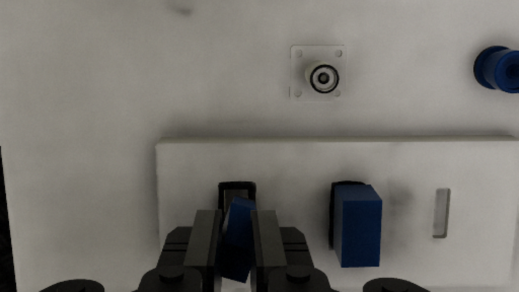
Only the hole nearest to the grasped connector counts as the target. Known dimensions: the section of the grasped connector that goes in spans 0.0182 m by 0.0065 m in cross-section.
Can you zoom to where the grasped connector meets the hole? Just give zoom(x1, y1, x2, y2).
zoom(170, 172, 290, 292)
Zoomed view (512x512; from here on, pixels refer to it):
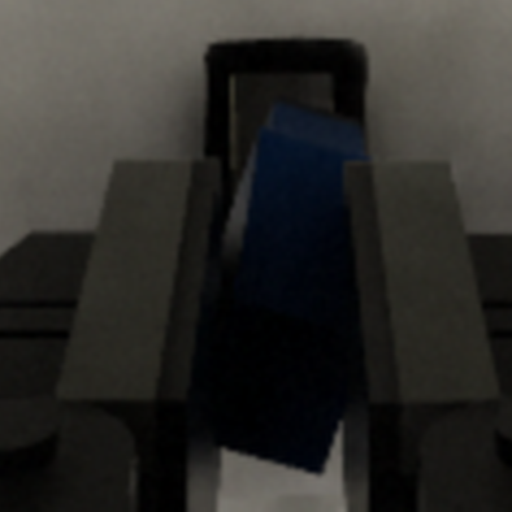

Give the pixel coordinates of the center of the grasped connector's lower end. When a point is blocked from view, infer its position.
(279, 221)

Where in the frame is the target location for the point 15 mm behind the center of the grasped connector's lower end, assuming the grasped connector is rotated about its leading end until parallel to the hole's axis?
(276, 306)

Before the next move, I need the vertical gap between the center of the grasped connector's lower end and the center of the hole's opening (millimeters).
6.2 mm

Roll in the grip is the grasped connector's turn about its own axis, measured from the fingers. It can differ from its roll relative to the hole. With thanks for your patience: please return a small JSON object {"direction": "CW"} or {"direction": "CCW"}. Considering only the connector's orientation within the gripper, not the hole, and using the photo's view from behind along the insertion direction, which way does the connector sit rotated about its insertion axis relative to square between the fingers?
{"direction": "CW"}

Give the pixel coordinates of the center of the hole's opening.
(282, 196)

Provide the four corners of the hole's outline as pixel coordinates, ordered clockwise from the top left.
(229, 72), (333, 71), (334, 316), (233, 318)

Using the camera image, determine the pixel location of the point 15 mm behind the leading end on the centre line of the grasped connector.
(278, 312)

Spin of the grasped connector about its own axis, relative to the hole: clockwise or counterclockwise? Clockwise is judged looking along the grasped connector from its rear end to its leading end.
clockwise

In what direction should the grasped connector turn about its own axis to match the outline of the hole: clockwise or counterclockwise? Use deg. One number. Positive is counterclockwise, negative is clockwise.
18.3

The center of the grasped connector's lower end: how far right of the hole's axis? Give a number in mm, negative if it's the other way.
-0.2

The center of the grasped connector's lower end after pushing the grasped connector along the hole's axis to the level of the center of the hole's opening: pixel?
(280, 190)

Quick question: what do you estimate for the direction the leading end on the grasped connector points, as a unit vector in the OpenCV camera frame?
[-0.04, -0.27, 0.96]

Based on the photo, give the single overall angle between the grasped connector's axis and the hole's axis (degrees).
1.6°
